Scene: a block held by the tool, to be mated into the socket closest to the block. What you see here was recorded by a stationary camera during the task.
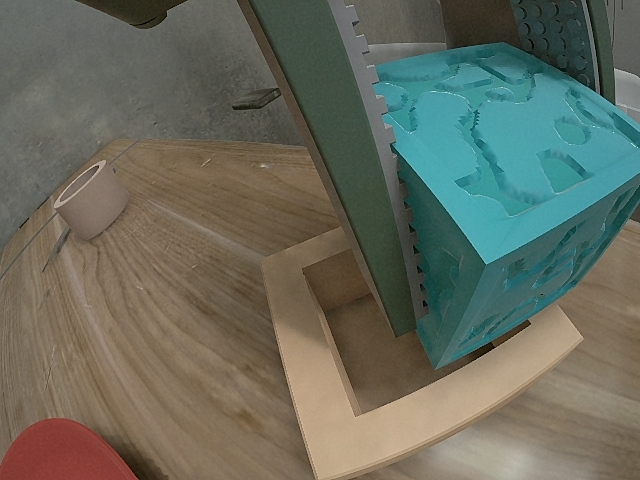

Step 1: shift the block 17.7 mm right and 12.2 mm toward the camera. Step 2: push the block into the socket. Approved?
No. That move goes the wrong way. Tilt the block's rear end 4 deg left and 7 deg away from the camera, pivoting on its bottom. Twist it 2 deg counterclockwise, as seen from its rear end. Move the block 17.7 mm left and 12.2 mm toward the camera. Then slide it straight in.

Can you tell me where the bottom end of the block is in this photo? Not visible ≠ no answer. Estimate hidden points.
[470, 254]

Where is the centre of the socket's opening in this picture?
[407, 296]

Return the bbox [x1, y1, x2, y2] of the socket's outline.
[301, 211, 531, 417]

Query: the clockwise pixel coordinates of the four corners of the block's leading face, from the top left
[362, 225], [486, 176], [576, 285], [434, 370]

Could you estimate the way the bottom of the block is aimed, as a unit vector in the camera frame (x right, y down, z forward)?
[0.24, 0.58, 0.78]

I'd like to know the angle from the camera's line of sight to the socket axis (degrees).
32 deg

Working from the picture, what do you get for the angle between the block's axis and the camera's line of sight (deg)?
35 deg

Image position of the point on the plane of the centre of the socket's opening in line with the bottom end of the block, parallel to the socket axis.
[468, 266]

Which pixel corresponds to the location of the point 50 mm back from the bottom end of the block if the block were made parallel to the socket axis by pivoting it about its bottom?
[483, 83]
